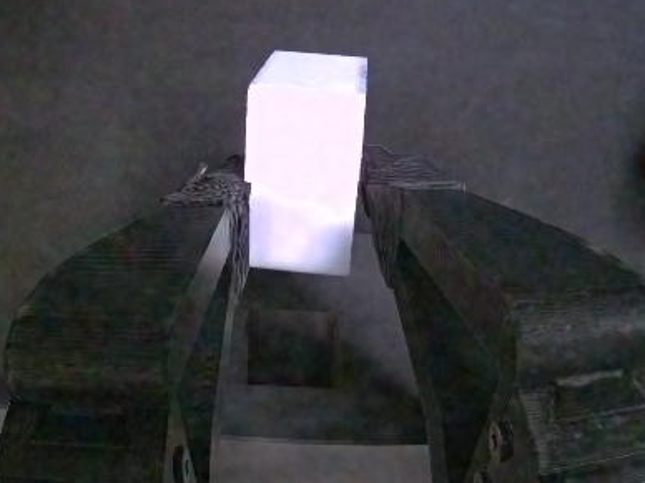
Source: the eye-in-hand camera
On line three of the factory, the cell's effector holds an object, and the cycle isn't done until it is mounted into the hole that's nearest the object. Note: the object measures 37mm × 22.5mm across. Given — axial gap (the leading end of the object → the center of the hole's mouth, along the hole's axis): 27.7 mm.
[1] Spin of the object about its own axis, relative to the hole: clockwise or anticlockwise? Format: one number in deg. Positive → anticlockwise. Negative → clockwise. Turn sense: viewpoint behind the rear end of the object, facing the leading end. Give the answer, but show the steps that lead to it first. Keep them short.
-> Across its leading end, its midline runs from [256, 230] to [351, 239]
Matched to the hole, that would run from [256, 232] to [351, 237]
So it's rolled about 5° clockwise
=> -5
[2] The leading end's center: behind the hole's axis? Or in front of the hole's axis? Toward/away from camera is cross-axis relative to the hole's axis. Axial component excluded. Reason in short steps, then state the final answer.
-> Leading end at [303, 235], hole at [291, 344]
Gap along the axis ≈ 27.7 mm
Pushed straight in, it lands at [297, 341]
Its miss has a component of 3.9 px away from the viewer
Scale that way ≈ 1.95 px/mm
Offset = 3.9 / 1.95 = 2.0 mm
=> Behind
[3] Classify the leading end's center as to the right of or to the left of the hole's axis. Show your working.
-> Leading end at [303, 235], hole at [291, 344]
Gap along the axis ≈ 27.7 mm
Pushed straight in, it lands at [297, 341]
Its miss has a component of 6.4 px to the right
Scale that way ≈ 4.18 px/mm
Offset = 6.4 / 4.18 = 1.5 mm
=> Right
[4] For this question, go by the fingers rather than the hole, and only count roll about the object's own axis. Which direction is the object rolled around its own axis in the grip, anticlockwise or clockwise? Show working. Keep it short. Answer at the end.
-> Across its leading end, its midline runs from [256, 230] to [351, 239]
Square in the fingers, that would run from [256, 233] to [351, 236]
So it's rolled about 8° clockwise
=> Clockwise
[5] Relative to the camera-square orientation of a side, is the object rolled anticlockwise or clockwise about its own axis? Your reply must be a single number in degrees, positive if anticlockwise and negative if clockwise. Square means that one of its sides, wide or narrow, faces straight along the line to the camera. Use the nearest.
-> -4
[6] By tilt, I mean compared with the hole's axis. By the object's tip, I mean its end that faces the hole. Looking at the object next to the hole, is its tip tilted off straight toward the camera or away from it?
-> Its tip is tilted off away from the camera.
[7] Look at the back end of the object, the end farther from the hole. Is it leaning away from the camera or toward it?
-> Toward it
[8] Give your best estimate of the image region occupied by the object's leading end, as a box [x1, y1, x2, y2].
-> [242, 198, 353, 280]
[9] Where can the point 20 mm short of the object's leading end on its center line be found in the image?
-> [309, 153]
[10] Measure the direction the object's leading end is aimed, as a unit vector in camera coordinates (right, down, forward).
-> [-0.06, 0.97, 0.25]
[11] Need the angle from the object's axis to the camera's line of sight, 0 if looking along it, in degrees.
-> 63
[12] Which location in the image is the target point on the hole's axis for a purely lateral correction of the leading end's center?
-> [296, 237]
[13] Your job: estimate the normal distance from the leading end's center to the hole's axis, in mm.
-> 2.5
